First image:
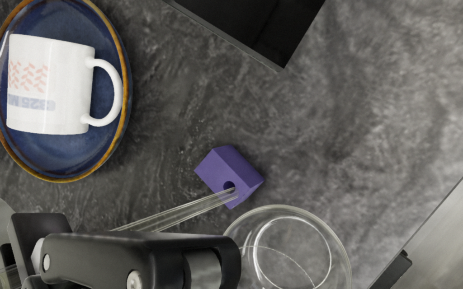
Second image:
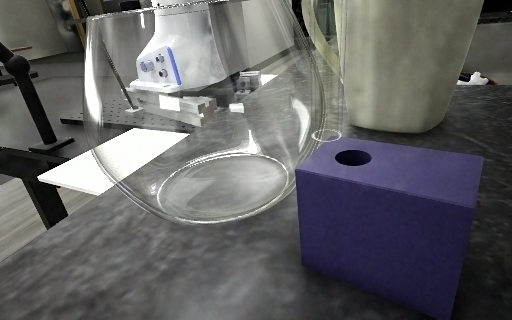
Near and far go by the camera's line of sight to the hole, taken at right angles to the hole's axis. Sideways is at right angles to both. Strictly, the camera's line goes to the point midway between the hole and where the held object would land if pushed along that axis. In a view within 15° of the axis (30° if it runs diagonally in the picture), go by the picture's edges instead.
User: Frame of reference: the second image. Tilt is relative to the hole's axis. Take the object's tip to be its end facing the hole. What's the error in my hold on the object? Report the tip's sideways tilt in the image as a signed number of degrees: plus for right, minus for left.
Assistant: -2°

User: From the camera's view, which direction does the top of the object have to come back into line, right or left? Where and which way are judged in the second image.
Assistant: Left

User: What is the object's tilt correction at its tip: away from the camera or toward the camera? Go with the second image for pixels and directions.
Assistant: The tip needs 3° toward the camera.

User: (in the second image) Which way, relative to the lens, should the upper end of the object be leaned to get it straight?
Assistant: Away from the lens

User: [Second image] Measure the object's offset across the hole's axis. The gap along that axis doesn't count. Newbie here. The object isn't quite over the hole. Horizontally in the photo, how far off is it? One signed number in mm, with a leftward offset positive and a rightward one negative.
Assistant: +8.8 mm

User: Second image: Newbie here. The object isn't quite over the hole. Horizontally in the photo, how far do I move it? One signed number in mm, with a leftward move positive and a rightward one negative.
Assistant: -8.8 mm
